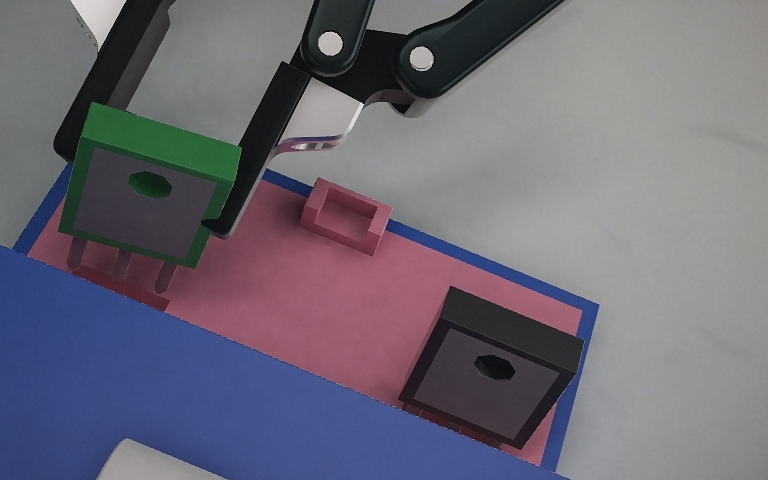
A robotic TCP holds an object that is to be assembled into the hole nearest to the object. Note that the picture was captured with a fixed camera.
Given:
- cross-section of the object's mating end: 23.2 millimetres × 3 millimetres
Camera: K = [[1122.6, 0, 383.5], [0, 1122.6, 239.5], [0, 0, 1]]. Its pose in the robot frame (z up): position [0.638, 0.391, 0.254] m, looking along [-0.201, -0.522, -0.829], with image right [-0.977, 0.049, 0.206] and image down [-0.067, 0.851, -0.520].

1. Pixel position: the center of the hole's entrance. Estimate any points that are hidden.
(116, 287)
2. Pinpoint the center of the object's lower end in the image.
(115, 280)
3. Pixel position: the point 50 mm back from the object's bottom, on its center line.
(159, 153)
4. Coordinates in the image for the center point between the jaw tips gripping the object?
(142, 197)
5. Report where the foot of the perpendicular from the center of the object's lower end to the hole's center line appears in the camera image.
(117, 281)
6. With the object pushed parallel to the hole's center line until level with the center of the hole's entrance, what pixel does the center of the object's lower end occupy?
(115, 286)
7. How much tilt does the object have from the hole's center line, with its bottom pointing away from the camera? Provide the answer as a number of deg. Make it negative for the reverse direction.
-1
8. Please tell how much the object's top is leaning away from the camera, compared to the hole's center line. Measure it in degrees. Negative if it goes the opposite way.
1
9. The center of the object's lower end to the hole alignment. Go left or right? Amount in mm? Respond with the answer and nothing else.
Right, 0.3 mm
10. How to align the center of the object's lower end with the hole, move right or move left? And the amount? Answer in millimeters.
Right, 0.3 mm
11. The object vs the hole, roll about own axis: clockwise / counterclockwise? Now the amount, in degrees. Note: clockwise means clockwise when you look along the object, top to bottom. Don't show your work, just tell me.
Counterclockwise, 13°
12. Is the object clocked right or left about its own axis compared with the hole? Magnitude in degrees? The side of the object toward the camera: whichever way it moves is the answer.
Right, 13°
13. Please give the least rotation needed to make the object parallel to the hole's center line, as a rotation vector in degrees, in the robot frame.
[-1, 9, 0]
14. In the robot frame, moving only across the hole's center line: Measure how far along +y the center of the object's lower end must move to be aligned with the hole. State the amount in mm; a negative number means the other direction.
0.1
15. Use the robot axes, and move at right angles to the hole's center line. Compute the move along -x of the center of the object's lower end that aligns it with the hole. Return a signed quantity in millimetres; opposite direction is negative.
0.3
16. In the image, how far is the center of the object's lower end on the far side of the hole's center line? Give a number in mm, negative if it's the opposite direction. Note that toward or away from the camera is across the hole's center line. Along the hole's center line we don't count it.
0.1
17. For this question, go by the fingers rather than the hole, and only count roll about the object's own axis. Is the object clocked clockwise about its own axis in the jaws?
No
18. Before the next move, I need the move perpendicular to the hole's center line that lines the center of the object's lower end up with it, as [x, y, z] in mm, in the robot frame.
[-0.3, 0.1, 0.0]
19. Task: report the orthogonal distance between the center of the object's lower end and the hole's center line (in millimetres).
0.3 mm
